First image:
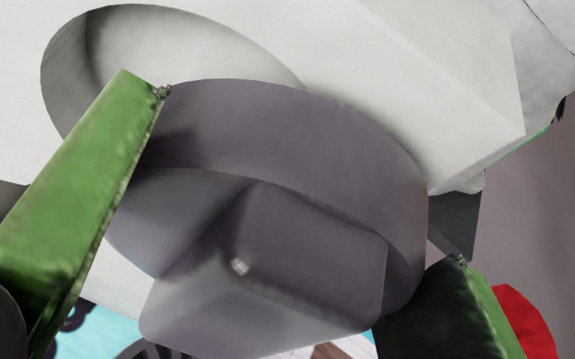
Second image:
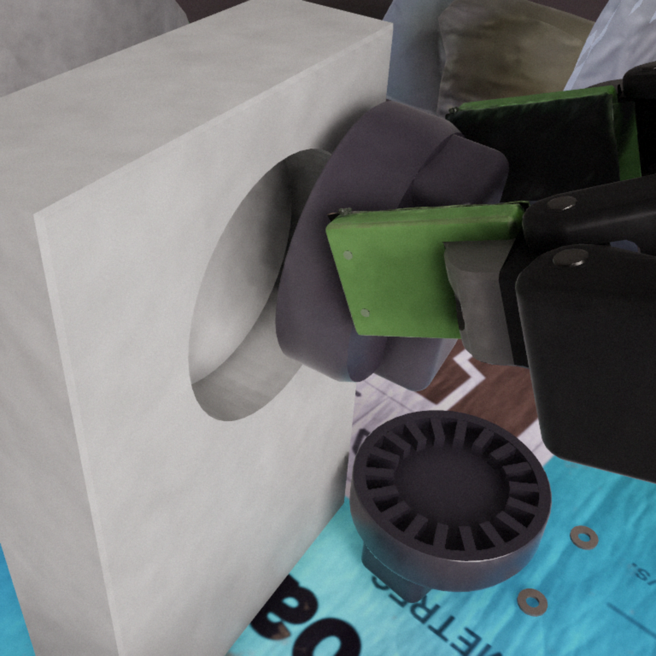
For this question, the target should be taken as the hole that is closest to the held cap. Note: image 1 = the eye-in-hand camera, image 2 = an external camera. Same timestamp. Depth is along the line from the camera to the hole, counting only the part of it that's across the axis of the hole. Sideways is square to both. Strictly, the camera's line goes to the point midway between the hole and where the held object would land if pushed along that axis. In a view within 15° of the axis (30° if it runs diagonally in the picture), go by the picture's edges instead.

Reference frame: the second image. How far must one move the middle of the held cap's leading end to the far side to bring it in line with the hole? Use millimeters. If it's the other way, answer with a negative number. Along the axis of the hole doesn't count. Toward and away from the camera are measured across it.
-9.8
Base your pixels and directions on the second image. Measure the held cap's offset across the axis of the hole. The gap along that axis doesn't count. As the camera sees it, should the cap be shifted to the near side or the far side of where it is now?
the near side
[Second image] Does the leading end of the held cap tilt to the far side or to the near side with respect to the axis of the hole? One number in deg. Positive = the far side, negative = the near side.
-6
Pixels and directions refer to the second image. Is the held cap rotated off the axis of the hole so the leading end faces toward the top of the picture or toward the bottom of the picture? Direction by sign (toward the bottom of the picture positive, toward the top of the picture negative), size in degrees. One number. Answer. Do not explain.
-2
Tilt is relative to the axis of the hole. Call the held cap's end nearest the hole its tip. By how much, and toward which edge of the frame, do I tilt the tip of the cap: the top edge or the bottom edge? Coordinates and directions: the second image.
2° toward the bottom edge
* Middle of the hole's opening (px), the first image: (187, 145)
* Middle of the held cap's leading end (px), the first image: (270, 191)
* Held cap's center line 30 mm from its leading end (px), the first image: (227, 338)
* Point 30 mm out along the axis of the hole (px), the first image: (124, 267)
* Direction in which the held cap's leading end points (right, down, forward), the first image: [0.22, -0.81, 0.55]
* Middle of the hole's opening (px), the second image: (280, 289)
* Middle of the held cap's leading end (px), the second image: (345, 234)
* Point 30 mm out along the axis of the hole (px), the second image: (400, 339)
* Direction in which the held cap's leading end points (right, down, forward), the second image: [-0.87, -0.40, 0.28]
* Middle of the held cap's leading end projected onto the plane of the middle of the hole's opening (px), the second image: (325, 226)
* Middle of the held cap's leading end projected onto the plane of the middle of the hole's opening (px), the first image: (276, 171)
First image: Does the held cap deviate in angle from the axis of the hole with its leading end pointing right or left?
Left
